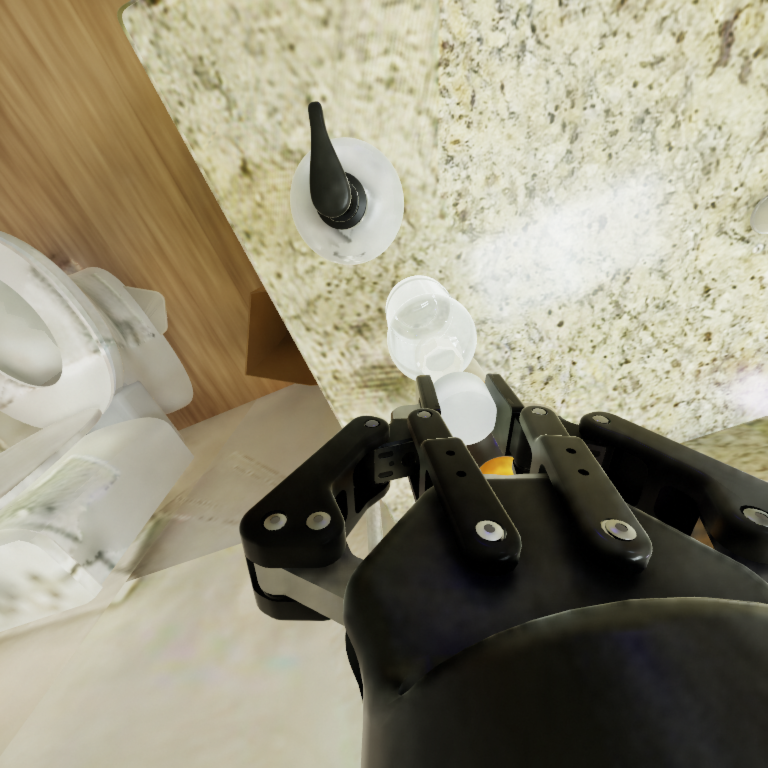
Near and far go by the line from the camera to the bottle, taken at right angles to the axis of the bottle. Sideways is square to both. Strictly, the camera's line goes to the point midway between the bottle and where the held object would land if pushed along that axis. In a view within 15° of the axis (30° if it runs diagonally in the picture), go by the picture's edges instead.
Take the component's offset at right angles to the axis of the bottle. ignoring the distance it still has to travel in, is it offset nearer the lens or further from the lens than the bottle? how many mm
further from the lens, 4.5 mm
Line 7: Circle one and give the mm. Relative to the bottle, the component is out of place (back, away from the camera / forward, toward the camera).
Back, away from the camera, 4.5 mm
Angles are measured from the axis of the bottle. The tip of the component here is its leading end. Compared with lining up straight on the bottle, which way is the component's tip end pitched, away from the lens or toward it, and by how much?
Toward the lens, 3°
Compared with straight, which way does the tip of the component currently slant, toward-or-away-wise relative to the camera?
Toward the camera
